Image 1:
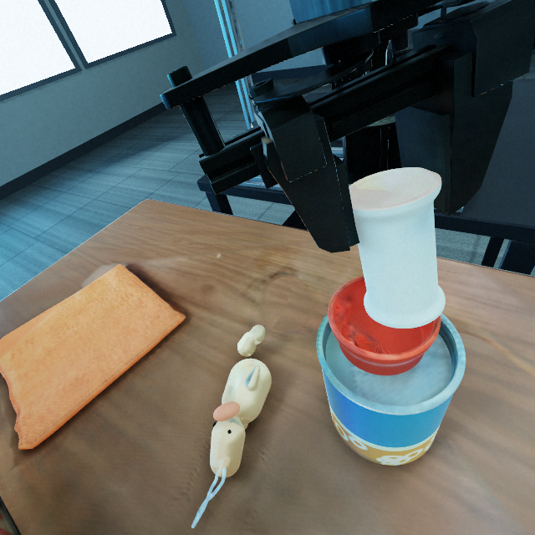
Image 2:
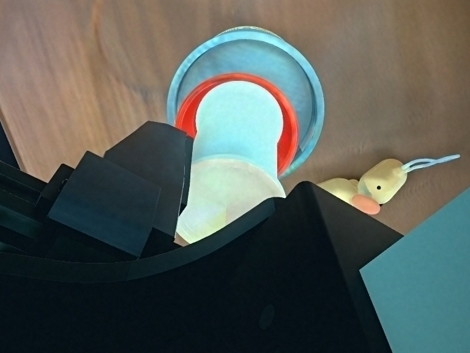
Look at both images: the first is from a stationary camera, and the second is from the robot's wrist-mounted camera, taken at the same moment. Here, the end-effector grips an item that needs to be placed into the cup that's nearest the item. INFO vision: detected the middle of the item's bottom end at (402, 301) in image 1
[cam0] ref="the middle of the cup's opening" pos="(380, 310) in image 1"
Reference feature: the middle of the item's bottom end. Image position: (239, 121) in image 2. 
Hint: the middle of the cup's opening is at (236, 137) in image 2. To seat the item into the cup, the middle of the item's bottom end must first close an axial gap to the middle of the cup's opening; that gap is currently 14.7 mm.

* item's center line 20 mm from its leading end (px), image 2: (235, 151)
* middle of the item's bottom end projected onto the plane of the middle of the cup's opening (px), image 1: (400, 323)
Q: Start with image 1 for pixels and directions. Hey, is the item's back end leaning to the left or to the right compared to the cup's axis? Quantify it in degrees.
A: 9° left
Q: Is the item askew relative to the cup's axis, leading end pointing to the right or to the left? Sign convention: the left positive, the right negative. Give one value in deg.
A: -9
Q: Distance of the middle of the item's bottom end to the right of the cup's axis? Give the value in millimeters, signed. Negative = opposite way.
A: +8.2
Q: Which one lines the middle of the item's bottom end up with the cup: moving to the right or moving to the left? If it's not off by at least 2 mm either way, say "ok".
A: left
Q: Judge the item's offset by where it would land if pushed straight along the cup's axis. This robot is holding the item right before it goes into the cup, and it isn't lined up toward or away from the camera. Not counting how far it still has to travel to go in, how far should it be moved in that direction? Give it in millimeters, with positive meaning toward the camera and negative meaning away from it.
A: -5.6 mm
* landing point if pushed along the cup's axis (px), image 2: (240, 111)
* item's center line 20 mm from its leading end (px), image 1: (397, 261)
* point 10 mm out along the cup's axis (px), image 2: (235, 145)
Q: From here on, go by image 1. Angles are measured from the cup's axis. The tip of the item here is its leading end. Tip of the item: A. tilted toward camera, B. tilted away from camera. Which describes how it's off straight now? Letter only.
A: A
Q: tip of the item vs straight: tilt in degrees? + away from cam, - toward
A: -7°
